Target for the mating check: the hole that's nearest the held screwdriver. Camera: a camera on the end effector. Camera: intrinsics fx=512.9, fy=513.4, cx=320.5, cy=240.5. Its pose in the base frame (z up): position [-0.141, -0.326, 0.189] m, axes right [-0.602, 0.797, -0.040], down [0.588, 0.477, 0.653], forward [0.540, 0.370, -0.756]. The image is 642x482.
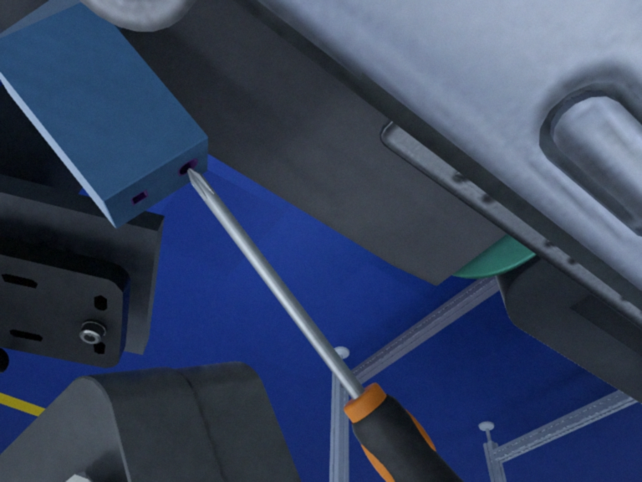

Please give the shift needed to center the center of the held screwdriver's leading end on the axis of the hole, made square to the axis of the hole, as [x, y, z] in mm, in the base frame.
[0.4, 0.3, -0.5]

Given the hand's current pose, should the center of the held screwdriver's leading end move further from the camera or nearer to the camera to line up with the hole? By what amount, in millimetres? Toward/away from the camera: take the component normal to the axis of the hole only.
0.7 mm further

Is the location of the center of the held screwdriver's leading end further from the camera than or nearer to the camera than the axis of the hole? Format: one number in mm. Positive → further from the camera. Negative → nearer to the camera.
-0.7

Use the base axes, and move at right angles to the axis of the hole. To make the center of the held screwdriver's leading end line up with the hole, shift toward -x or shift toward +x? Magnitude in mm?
0.4 mm +x

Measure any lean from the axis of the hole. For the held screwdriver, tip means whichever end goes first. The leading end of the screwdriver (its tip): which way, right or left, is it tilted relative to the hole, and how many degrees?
Right, 2°

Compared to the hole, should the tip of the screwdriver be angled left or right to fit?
Left.

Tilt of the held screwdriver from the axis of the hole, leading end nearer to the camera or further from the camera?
further

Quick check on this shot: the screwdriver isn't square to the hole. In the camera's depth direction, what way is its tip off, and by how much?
Away from the camera, 2°

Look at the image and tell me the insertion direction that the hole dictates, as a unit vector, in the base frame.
[0.00, -0.83, -0.55]
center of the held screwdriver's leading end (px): (189,169)
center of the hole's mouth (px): (187,167)
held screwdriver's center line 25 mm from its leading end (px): (239,236)
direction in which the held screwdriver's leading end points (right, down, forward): [-0.61, -0.78, 0.15]
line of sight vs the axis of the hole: 68°
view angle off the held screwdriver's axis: 67°
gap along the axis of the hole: 1.0 mm
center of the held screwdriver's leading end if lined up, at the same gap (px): (190,170)
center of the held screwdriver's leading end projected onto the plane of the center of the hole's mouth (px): (187,166)
